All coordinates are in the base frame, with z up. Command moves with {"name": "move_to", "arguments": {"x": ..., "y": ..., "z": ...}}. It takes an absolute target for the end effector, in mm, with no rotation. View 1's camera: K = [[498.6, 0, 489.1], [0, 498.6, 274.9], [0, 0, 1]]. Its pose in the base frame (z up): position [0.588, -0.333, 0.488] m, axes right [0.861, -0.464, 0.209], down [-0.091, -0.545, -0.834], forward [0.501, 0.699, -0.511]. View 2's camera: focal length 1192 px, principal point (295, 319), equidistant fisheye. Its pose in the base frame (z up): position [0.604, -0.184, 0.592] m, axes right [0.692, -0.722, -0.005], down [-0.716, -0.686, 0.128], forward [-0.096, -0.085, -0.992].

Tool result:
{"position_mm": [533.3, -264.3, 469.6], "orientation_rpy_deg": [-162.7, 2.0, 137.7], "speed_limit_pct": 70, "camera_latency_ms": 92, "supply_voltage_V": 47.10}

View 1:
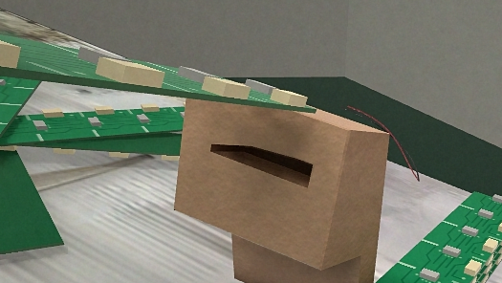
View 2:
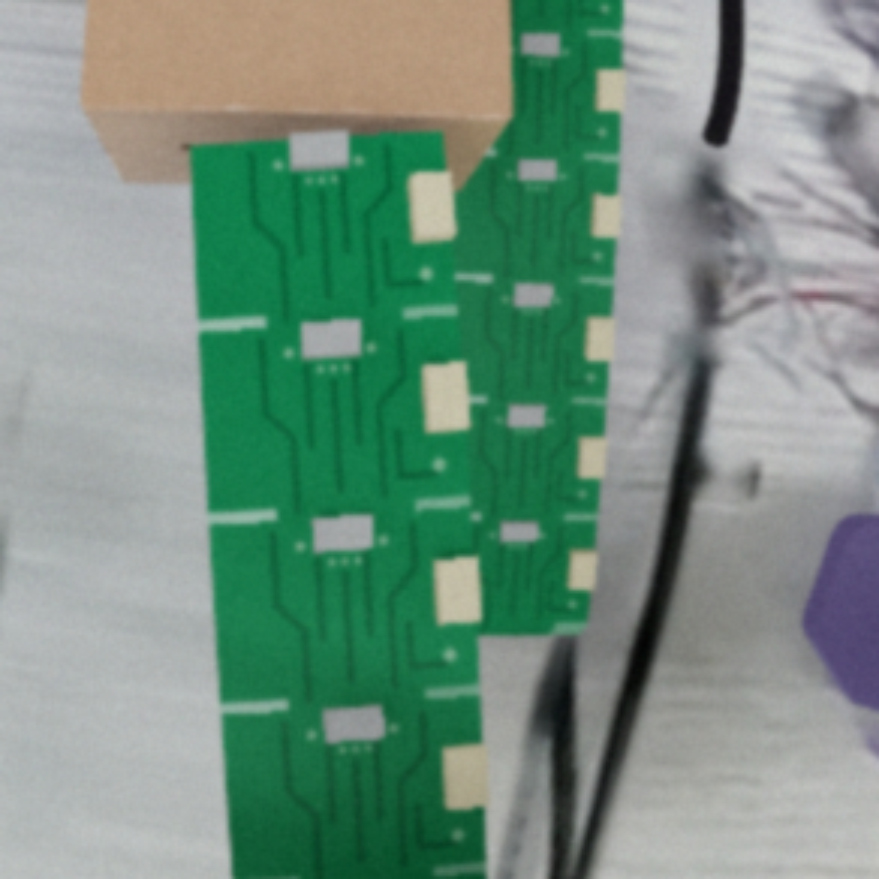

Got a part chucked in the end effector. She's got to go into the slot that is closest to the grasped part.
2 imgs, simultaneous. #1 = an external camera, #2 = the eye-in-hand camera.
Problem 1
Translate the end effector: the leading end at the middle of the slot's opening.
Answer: {"name": "move_to", "arguments": {"x": 531.5, "y": -263.7, "z": 450.3}}
